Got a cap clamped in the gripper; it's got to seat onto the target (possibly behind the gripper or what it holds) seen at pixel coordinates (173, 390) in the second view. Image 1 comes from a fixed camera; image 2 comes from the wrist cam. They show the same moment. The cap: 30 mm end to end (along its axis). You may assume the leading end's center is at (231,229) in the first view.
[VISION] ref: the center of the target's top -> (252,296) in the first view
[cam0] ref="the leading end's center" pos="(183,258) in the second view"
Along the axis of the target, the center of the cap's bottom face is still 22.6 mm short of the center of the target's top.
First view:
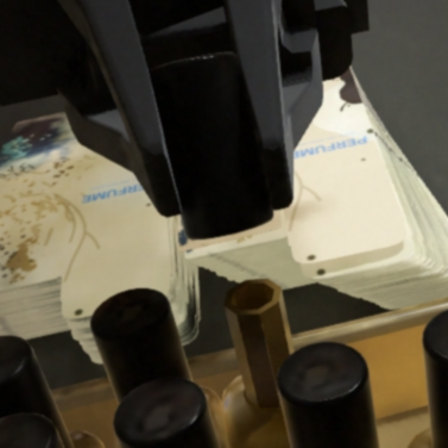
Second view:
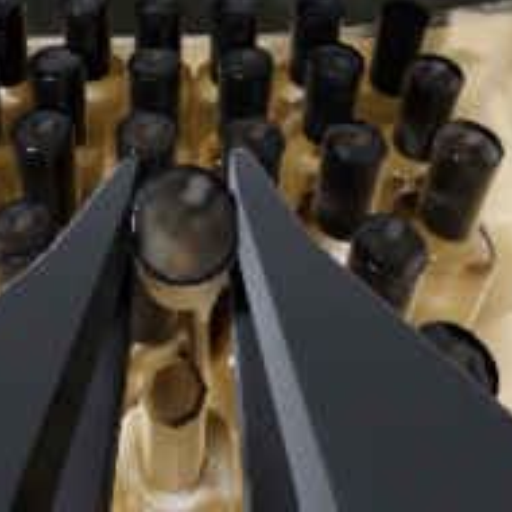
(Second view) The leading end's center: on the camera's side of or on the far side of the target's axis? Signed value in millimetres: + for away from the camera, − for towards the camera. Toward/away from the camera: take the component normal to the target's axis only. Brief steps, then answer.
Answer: The second view: leading end at (183,258), target at (173,390)
The first view: leading end at (231,229), target at (252,296)
Let g be the gap along the axis, d the offset away from the second view's camera, and s the offset to the right in the second view
s ≈ 1.4 mm
In the second view it looks 18.6 mm out along the axis: 0.43 g + 0.9 d - 0.01 s = 18.6
In the first view it looks 12.1 mm out along the axis: 0.8 g - 0.6 d - 0.02 s = 12.1
Solving: g = 22.6 mm, d = 9.9 mm
Answer: 9.9

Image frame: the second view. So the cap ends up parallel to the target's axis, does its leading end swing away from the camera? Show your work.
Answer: If it were straight, the cap would be seen about 34° from end-on
It's seen about 9° from end-on
Its rear end leans 34 - 9 = 25° towards the camera, so its leading end points away from the camera
Answer: No
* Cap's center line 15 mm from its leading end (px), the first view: (210,144)
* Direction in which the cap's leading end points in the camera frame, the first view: [0.22, 0.97, 0.13]
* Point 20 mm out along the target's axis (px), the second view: (174,325)
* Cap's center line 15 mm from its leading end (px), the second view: (184,241)
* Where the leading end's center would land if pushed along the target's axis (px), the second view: (182,332)
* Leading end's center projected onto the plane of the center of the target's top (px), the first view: (254,328)
